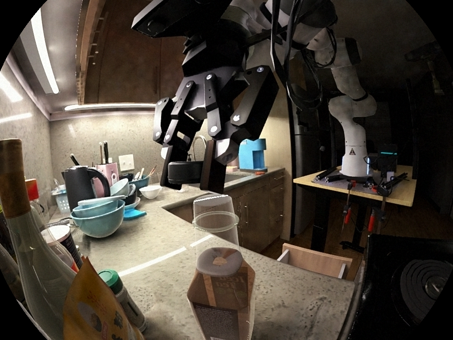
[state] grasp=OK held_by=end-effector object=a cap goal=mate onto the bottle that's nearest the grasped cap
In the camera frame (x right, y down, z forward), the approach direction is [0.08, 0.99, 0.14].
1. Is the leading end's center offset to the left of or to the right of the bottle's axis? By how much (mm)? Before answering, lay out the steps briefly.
Leading end at [192, 180], bottle at [212, 199]
Gap along the axis ≈ 14.7 mm
Pushed straight on, it lands at [194, 197]
Its miss has a component of 17.9 px left
Scale that way ≈ 1.21 px/mm
Offset = 17.9 / 1.21 = 14.8 mm
Answer: Left, 14.8 mm
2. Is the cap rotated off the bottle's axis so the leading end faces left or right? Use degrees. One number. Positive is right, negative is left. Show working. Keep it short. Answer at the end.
Leading end at [192, 180]
10 mm back along its center line: [191, 168]
If it were straight, that would be at [190, 169]
The difference has a component of 0.7 px right
At about 1.2 px/mm, that's 0.7 / 1.2 = 0.6 mm
Its upper end leans asin(0.6 / 10) = 3° that way, so its leading end points left
Answer: -3
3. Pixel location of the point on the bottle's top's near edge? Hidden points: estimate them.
[214, 205]
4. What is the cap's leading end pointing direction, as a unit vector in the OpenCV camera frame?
[0.03, 1.00, 0.05]
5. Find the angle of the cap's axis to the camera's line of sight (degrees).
84 deg
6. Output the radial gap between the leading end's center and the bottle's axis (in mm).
17.7 mm
